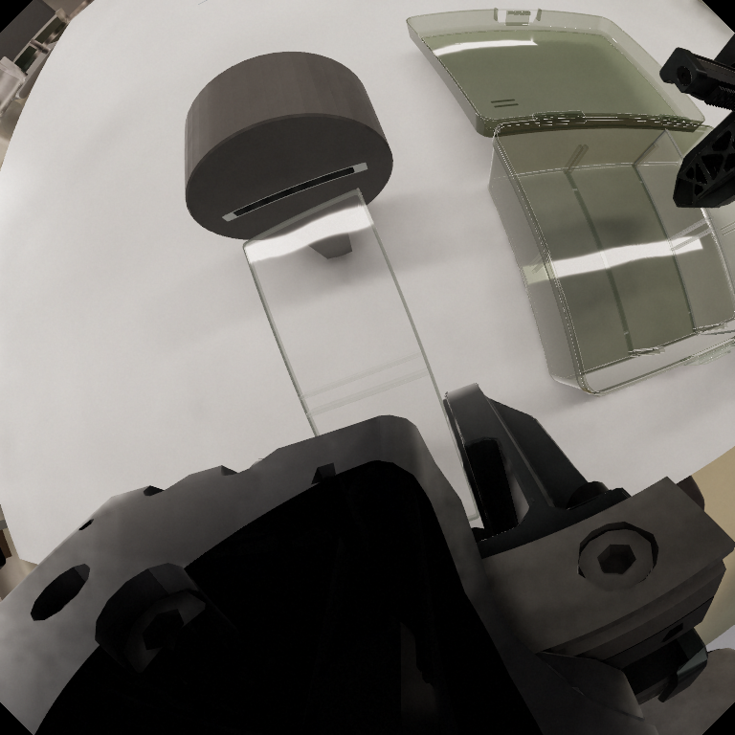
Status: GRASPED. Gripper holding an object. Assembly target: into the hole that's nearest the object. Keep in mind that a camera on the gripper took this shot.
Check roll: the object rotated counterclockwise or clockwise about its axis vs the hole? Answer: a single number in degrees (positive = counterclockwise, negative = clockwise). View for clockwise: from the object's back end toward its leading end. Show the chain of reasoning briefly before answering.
Across its leading end, its midline runs from (243, 243) to (357, 189)
Matched to the hole, that would run from (243, 243) to (358, 190)
So it's rolled about 2° counterclockwise
Final answer: +2
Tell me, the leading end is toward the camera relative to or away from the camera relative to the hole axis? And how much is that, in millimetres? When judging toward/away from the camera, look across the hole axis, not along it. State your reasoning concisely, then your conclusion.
Leading end at (298, 215), hole at (291, 190)
Gap along the axis ≈ 11.1 mm
Pushed straight in, it lands at (291, 187)
Its miss has a component of 3.1 px toward the camera
Scale that way ≈ 1.71 px/mm
Offset = 3.1 / 1.71 = 1.8 mm
Final answer: toward, 1.8 mm
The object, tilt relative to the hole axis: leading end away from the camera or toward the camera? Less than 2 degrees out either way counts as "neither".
toward
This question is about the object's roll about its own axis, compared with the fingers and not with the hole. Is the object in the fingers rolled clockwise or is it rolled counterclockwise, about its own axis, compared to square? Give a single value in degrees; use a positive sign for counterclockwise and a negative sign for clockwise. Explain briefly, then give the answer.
Across its leading end, its midline runs from (243, 243) to (357, 189)
Square in the fingers, that would run from (243, 243) to (358, 189)
So it's rolled about 1° counterclockwise
Final answer: +1
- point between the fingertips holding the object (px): (384, 431)
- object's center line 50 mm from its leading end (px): (357, 369)
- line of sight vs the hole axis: 55 degrees
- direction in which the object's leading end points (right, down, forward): [-0.36, -0.93, -0.08]
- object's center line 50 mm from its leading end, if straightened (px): (336, 377)
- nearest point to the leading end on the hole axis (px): (297, 218)
